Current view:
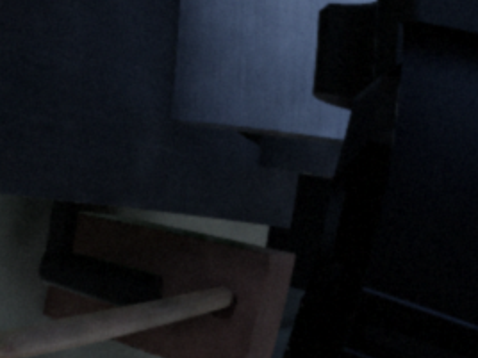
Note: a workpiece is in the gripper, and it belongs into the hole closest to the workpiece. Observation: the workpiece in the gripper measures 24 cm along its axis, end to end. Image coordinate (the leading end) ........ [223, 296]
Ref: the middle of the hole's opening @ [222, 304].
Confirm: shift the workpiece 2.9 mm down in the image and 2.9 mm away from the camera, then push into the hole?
No. Swing the workpiece's tail end 5° towards the camera, pivoting on its leading end. Then make that move, and push it straight in.
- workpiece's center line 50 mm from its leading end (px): [169, 310]
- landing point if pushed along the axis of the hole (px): [227, 295]
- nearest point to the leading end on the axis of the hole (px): [219, 304]
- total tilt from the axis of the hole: 5°
